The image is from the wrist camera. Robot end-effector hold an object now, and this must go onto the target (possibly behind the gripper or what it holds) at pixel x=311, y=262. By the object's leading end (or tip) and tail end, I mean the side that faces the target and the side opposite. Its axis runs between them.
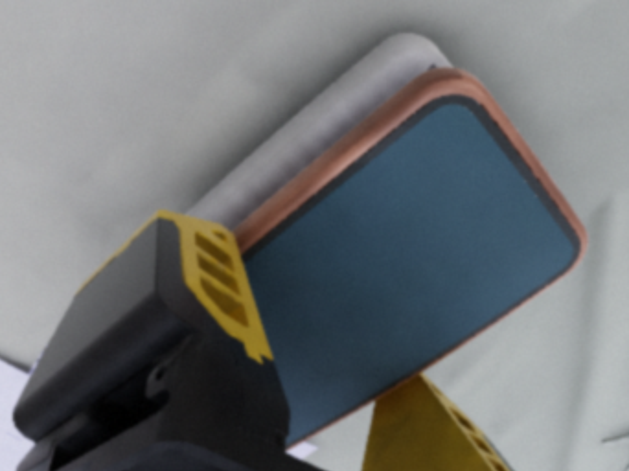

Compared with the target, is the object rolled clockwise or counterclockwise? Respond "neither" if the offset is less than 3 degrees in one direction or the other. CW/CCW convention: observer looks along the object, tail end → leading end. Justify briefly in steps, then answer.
Across its leading end, its midline runs from [160, 420] to [530, 152]
Matched to the target, that would run from [160, 420] to [530, 151]
So it's rolled about 0°
Answer: neither
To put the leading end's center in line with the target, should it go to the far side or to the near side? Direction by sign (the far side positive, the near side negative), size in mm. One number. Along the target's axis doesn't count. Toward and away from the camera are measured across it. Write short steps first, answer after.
Leading end at [313, 313], target at [311, 262]
Gap along the axis ≈ 14.8 mm
Pushed straight on, it lands at [313, 283]
Its miss has a component of 20.2 px to the far side
Scale that way ≈ 2.36 px/mm
Offset = 20.2 / 2.36 = 8.6 mm
Answer: -8.6
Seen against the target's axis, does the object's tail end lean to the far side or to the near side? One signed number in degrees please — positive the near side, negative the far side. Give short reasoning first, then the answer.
Leading end at [313, 313]
10 mm back along its center line: [316, 336]
If it were straight, that would be at [313, 336]
The difference has a component of 0.4 px to the far side
At about 2.32 px/mm, that's 0.4 / 2.32 = 0.2 mm
Its tail end leans asin(0.2 / 10) = 1° that way, so its leading end points to the near side
Answer: -1
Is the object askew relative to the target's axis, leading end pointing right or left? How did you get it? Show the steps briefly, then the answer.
Leading end at [313, 313]
10 mm back along its center line: [316, 336]
If it were straight, that would be at [313, 336]
The difference has a component of 2.1 px right
At about 3.35 px/mm, that's 2.1 / 3.35 = 0.6 mm
Its tail end leans asin(0.6 / 10) = 3° that way, so its leading end points left
Answer: Left
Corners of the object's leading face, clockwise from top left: [71, 371], [449, 46], [586, 233], [238, 458]
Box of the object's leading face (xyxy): [71, 46, 586, 458]
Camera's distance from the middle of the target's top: 18.1 cm
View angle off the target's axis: 38 degrees
